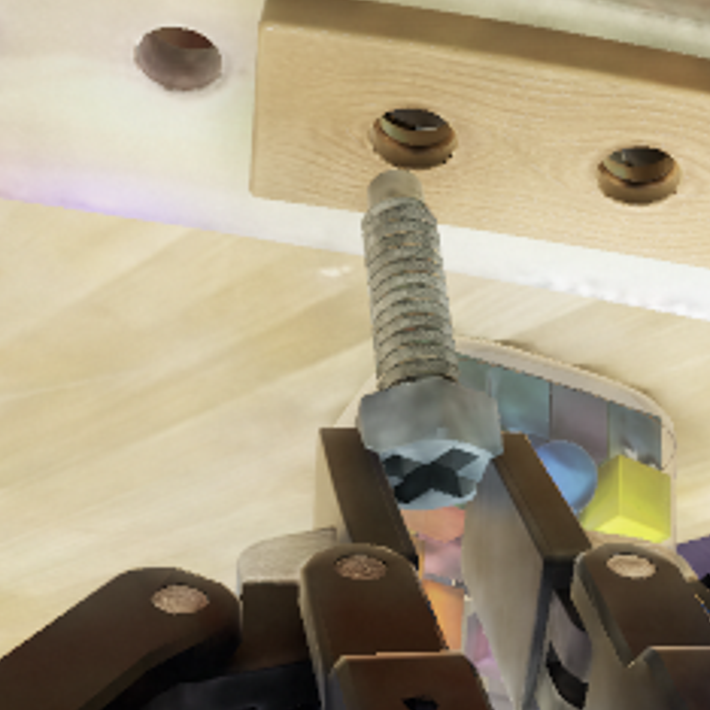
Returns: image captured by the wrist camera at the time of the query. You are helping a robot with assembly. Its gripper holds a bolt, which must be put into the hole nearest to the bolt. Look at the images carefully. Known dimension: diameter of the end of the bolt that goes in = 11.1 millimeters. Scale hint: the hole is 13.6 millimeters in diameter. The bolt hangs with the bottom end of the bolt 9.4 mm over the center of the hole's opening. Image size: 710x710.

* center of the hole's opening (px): (412, 140)
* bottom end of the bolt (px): (394, 185)
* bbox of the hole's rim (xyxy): [369, 109, 456, 169]
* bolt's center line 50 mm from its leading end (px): (427, 471)
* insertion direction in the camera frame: [0.15, -0.85, 0.50]
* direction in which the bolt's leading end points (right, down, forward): [-0.02, -0.85, 0.52]
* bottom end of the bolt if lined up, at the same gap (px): (408, 184)
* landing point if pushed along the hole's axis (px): (398, 141)
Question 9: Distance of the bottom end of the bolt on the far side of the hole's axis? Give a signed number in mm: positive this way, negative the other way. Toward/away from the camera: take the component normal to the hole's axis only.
0.7
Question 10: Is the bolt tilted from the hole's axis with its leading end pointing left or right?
left
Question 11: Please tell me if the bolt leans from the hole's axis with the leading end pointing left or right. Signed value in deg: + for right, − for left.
-10
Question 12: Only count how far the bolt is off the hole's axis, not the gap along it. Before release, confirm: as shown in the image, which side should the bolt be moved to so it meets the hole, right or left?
Right
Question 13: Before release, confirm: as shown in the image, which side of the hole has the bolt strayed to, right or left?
Left
